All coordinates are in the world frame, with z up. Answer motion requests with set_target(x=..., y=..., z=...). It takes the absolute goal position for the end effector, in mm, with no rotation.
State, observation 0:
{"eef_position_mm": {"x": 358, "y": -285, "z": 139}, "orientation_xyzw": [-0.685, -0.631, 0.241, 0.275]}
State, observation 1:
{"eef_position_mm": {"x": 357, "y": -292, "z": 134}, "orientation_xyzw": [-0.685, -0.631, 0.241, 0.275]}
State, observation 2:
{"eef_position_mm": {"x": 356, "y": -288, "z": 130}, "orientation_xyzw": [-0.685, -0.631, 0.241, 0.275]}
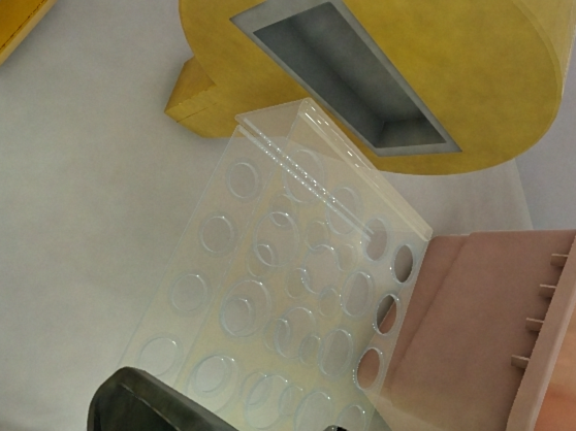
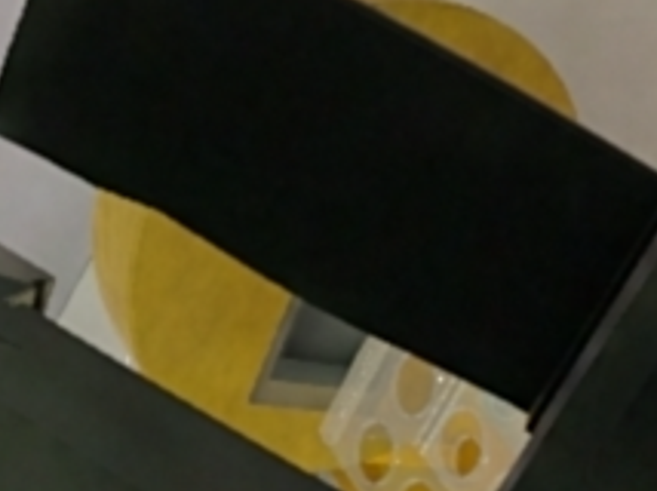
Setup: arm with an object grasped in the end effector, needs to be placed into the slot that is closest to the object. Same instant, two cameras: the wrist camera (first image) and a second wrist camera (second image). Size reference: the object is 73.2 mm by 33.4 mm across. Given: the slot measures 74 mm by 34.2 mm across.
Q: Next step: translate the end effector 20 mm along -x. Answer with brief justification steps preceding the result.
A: Now at {"x": 356, "y": -288, "z": 130}
Move by {"x": -20, "y": 0, "z": 0}
x: 356 - 20 = 336
y: -288 + 0 = -288
z: 130 + 0 = 130
Answer: set_target(x=336, y=-288, z=130)
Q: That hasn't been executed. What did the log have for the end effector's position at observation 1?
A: {"x": 357, "y": -292, "z": 134}
